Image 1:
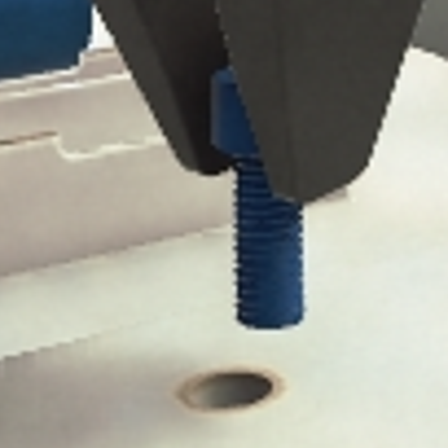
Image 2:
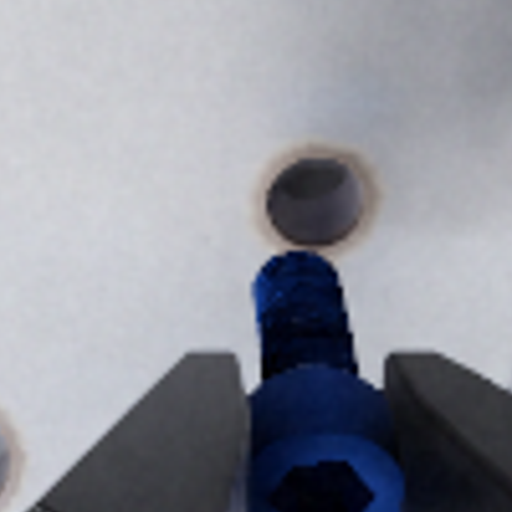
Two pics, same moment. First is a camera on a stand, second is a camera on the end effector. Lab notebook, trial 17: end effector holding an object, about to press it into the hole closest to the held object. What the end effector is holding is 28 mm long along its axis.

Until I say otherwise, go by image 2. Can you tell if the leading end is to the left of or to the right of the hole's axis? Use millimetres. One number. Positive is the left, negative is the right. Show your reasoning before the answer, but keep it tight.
Leading end at [296, 284], hole at [315, 203]
Gap along the axis ≈ 7.5 mm
Pushed straight in, it lands at [290, 244]
Its miss has a component of 30.1 px to the left
Scale that way ≈ 10.76 px/mm
Offset = 30.1 / 10.76 = 2.8 mm
Answer: +2.8

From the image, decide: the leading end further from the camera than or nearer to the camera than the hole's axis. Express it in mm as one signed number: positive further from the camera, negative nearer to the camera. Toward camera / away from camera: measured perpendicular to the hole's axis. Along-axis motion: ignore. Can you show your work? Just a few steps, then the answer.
Image 2: leading end at [296, 284], hole at [315, 203]
Image 1: leading end at [270, 319], hole at [231, 389]
Let g be the gap along the axis, d the offset away from image 2's camera, and s the offset to the right in image 2
s ≈ -2.8 mm
In image 2 it looks 6.9 mm out along the axis: 0.46 g + 0.89 d + 0.02 s = 6.9
In image 1 it looks 7.3 mm out along the axis: 0.91 g + 0.32 d + 0.28 s = 7.3
Solving: g = 7.5 mm, d = 3.9 mm
Answer: +3.9

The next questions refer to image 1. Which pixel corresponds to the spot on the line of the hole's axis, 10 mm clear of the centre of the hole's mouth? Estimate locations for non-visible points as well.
[227, 304]

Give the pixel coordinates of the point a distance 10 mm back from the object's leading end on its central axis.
[270, 233]

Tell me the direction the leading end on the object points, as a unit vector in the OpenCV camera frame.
[-0.01, 0.99, 0.17]

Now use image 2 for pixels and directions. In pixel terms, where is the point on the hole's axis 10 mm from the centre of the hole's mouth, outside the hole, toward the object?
[324, 256]

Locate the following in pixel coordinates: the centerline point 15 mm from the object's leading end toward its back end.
[308, 387]

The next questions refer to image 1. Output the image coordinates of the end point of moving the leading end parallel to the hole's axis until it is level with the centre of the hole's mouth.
[272, 382]

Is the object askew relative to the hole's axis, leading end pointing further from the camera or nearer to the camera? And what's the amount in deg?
Nearer, 2°

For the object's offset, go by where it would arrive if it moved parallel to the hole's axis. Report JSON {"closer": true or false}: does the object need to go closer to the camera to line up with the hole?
{"closer": true}

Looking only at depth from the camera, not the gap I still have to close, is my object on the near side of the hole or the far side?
It's on the far side.
